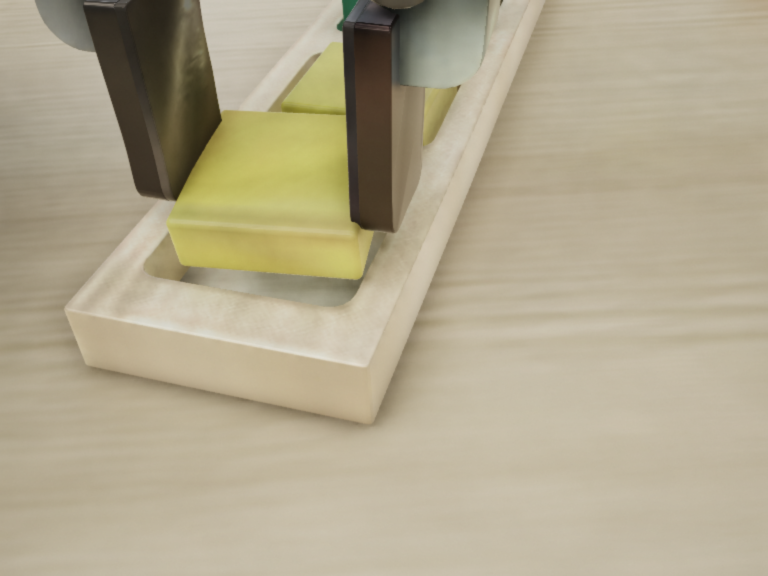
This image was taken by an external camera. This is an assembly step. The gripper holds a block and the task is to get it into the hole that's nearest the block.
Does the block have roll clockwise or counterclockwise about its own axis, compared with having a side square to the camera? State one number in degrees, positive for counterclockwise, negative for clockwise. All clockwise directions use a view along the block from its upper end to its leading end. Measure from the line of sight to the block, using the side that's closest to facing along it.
-22

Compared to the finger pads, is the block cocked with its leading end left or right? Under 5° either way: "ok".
ok

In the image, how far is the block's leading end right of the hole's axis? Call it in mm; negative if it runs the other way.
2.1

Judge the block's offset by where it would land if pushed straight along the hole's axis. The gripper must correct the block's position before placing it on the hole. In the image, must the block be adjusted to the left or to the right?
To the left

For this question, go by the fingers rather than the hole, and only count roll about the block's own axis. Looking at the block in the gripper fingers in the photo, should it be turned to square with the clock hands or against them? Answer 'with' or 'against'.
with

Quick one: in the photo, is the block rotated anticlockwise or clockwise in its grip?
It's rotated anticlockwise in its grip.

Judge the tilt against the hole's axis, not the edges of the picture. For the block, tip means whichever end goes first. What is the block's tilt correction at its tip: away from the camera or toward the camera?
The tip needs 6° toward the camera.

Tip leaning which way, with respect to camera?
Away from the camera.

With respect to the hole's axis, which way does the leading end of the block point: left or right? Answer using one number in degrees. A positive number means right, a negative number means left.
2

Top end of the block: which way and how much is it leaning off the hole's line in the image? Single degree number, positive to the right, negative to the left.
-2°

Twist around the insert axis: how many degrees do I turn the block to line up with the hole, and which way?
7°, clockwise

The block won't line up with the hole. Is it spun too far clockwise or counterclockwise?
It's spun 7° too far counterclockwise.
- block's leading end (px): (291, 212)
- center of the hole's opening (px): (282, 223)
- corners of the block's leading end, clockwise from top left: (232, 152), (393, 161), (362, 283), (179, 268)
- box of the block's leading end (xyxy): [179, 152, 393, 283]
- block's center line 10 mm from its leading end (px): (283, 169)
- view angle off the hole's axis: 54°
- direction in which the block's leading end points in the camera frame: [0.07, 0.67, 0.74]
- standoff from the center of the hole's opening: 2.4 mm
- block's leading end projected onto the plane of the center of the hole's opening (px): (293, 222)
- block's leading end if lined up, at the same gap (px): (280, 212)
